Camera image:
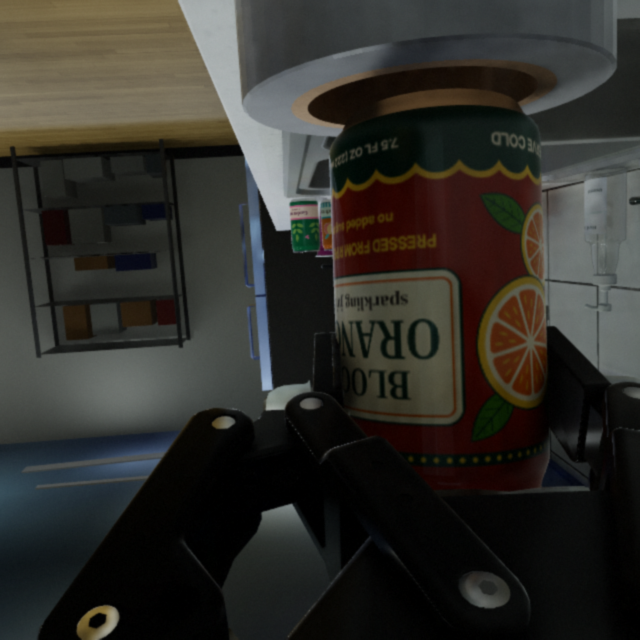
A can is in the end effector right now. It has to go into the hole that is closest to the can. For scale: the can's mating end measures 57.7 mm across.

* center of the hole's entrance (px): (418, 102)
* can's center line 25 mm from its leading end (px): (432, 209)
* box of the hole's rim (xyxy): [307, 66, 537, 126]
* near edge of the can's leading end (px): (429, 87)
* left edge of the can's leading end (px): (344, 129)
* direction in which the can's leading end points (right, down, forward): [-0.04, -1.00, -0.01]
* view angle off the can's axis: 72°
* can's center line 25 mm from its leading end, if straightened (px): (433, 210)

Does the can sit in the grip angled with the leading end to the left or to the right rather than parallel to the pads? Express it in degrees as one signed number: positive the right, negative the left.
0

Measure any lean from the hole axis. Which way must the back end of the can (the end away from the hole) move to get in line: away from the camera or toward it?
Away from the camera

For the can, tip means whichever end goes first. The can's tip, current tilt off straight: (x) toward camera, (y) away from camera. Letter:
y

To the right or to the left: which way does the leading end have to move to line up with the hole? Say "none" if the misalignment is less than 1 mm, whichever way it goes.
left

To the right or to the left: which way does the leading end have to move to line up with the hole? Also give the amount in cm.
0.29 cm left

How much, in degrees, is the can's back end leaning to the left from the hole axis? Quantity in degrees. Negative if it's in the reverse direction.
0
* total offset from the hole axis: 0.29 cm
